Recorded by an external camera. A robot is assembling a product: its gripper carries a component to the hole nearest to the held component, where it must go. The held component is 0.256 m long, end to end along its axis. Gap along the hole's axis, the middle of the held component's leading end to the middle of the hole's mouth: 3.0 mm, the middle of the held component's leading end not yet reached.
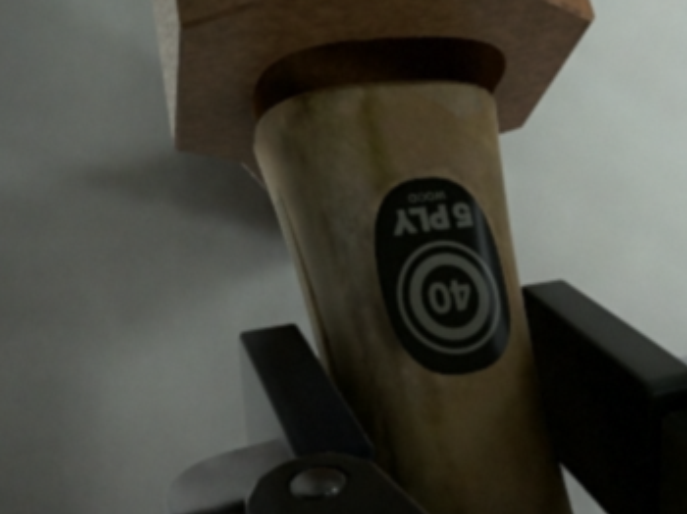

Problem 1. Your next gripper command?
Shift the component 0.18 cm right and 0.25 cm toward the camera. Then slide it straight in.
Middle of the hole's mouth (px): [383, 87]
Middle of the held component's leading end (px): [376, 116]
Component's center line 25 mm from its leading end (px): [410, 279]
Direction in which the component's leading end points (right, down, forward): [-0.25, -0.92, 0.30]
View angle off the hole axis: 61 deg
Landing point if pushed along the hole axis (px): [372, 98]
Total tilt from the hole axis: 2 deg
